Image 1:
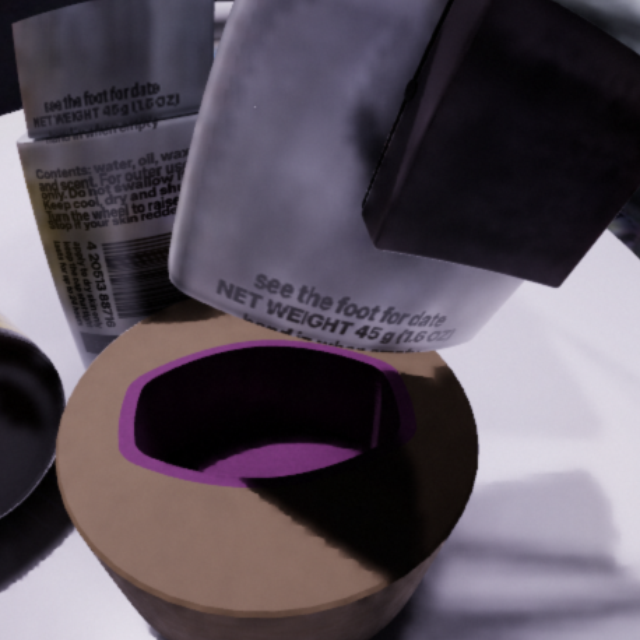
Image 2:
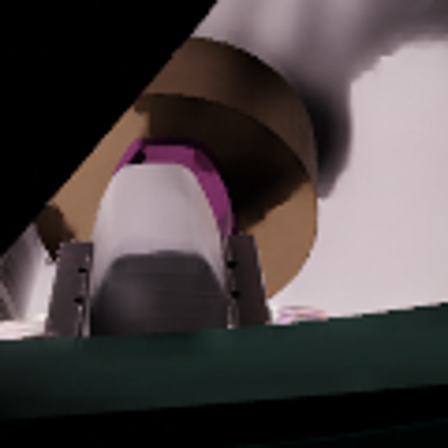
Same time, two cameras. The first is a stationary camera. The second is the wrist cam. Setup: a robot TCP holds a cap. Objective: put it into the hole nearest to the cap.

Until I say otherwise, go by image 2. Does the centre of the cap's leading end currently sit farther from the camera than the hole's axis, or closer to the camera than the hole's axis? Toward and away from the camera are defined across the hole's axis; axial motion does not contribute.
Closer
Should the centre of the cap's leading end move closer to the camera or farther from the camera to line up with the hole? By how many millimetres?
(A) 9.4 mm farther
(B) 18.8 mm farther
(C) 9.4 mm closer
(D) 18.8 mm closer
A
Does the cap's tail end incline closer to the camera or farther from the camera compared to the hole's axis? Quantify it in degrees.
14.6° closer
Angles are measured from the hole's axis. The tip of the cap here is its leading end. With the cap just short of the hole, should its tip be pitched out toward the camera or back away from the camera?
Out toward the camera
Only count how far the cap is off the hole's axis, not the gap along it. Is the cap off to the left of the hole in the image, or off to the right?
It's off to the left.
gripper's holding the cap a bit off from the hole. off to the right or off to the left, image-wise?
to the left
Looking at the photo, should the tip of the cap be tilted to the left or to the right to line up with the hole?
To the right.
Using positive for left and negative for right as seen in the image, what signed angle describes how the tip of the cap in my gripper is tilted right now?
6.3°
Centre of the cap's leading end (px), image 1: [334, 272]
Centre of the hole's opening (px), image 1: [266, 403]
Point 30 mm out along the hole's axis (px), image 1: [267, 254]
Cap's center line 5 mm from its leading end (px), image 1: [346, 246]
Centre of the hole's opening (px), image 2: [172, 219]
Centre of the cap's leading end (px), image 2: [155, 253]
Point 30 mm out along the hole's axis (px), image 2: [159, 293]
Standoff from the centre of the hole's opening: 26.2 mm
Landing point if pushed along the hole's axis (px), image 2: [167, 190]
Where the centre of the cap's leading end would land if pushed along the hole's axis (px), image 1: [319, 396]
